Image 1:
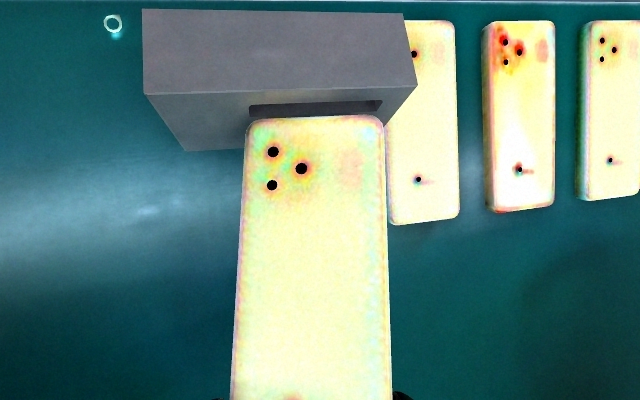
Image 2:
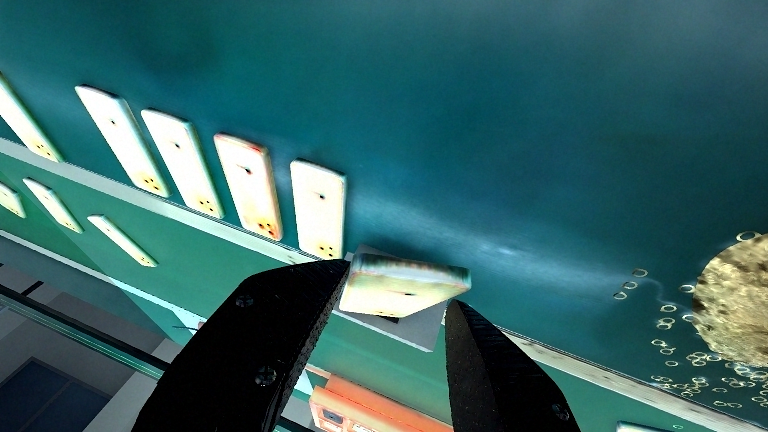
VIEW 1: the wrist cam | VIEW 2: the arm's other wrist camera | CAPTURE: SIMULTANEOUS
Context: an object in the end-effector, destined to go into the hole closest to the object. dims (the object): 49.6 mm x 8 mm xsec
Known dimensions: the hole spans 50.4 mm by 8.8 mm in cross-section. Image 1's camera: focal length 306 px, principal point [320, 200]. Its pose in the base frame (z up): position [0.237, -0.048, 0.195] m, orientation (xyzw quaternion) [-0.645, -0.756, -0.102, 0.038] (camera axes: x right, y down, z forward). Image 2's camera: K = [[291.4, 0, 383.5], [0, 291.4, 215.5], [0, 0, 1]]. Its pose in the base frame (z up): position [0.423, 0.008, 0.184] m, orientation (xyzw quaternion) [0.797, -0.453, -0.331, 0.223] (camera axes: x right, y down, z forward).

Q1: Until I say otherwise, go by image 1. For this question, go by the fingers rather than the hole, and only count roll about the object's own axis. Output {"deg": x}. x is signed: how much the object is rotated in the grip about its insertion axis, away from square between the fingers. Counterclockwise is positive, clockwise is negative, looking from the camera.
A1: {"deg": 12.1}
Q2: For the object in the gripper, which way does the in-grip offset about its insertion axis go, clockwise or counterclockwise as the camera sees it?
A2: counterclockwise
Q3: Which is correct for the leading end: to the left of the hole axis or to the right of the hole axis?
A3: Left
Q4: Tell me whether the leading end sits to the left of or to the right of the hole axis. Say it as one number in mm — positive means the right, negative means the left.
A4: -1.8
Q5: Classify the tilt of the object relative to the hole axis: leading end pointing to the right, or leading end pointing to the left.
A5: Right
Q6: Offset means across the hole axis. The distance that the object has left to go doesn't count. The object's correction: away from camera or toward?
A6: Away from the camera.
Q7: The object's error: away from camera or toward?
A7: Toward the camera.
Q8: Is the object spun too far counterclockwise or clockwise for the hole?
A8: Counterclockwise
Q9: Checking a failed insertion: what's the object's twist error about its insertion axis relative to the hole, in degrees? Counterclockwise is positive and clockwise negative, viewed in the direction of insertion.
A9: 15.8°
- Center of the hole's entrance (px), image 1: [317, 108]
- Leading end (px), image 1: [314, 119]
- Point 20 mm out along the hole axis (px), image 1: [324, 158]
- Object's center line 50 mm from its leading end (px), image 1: [312, 259]
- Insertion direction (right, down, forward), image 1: [-0.13, -0.97, 0.20]
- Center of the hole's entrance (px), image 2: [370, 306]
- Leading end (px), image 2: [371, 308]
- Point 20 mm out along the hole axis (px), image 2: [370, 302]
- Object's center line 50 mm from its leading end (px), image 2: [383, 298]
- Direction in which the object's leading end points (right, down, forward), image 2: [-0.18, 0.41, 0.90]
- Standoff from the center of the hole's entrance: 5.5 mm
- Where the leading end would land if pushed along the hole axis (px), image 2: [371, 310]
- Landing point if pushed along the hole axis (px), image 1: [312, 106]
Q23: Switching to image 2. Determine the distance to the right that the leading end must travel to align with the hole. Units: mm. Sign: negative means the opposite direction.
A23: -1.4
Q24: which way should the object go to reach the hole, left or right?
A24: left
